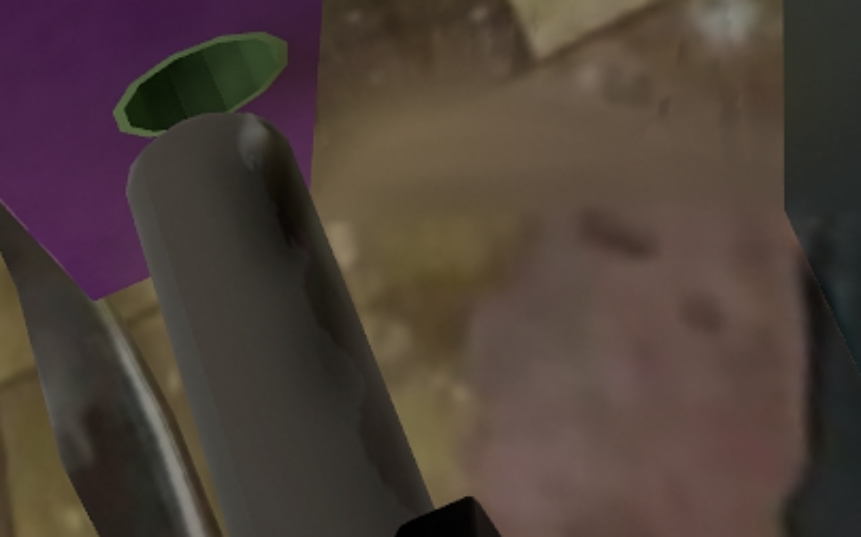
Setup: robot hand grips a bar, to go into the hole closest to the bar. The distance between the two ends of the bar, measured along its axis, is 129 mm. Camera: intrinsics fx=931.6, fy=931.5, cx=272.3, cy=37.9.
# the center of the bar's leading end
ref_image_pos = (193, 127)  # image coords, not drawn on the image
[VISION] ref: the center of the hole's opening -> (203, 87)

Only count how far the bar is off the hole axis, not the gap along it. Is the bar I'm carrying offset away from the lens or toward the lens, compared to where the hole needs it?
It's offset toward the lens.

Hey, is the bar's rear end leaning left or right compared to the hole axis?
Left

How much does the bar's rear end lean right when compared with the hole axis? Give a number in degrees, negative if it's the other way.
-4

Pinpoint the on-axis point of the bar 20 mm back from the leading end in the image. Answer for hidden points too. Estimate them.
(249, 288)

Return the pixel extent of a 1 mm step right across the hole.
8.1

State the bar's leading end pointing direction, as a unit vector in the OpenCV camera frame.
[-0.34, -0.83, 0.43]

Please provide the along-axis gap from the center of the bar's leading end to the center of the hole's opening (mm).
5.3

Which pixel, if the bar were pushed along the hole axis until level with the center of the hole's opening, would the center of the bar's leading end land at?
(177, 89)

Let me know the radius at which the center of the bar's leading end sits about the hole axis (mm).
3.9

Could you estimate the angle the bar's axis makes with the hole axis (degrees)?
4
